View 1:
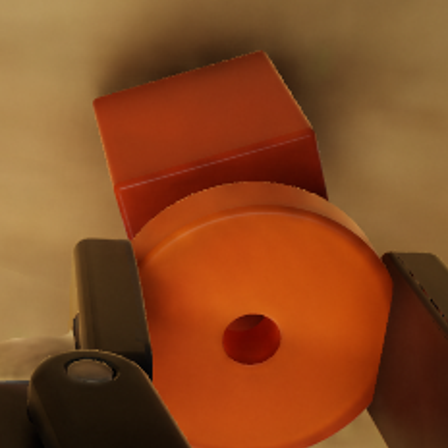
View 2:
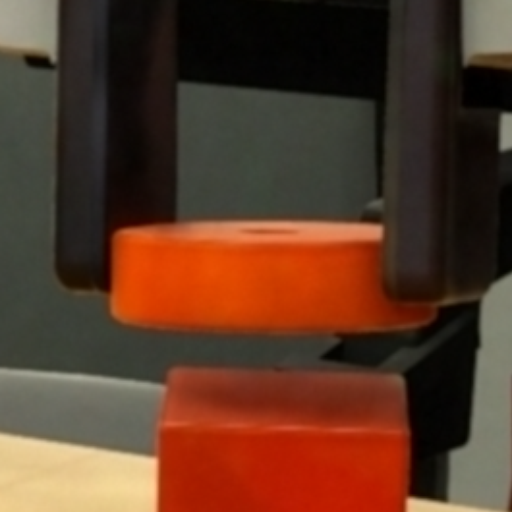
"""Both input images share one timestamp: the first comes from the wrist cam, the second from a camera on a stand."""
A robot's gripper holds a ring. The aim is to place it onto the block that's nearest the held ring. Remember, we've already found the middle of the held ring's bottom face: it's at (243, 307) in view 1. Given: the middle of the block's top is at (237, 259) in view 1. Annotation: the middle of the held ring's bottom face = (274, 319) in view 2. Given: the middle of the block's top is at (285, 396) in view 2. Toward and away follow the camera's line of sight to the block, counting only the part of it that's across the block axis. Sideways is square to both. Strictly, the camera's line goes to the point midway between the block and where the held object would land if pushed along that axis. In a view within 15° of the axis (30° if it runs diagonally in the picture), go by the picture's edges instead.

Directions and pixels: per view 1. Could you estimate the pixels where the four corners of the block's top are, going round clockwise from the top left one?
(111, 188), (316, 128), (356, 325), (167, 375)

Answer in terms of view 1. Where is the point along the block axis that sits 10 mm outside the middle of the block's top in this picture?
(252, 295)

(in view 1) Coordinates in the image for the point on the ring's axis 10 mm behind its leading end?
(255, 340)

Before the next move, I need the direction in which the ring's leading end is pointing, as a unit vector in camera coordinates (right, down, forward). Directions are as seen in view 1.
[0.07, -0.41, 0.91]

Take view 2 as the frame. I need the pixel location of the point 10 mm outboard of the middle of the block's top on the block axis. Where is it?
(288, 310)

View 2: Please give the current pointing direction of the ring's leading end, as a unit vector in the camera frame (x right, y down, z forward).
[-0.01, 1.00, 0.08]

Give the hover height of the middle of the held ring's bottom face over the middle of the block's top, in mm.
9.3

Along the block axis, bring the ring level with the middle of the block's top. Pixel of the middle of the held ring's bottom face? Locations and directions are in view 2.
(271, 399)

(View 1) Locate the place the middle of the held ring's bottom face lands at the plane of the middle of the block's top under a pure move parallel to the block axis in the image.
(229, 272)

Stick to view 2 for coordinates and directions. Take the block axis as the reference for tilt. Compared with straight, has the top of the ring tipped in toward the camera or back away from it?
It has tipped 6.4 degrees back away from the camera.

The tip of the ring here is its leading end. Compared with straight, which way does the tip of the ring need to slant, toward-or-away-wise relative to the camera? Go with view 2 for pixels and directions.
Away from the camera

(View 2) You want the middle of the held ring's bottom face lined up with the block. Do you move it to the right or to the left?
Right

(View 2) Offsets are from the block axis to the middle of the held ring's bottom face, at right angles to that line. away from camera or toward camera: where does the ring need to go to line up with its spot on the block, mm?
away from camera, 1.8 mm

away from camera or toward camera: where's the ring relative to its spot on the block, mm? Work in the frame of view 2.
toward camera, 1.8 mm

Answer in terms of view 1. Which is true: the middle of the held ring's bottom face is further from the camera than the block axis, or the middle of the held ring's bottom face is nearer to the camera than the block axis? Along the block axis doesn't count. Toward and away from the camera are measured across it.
Further
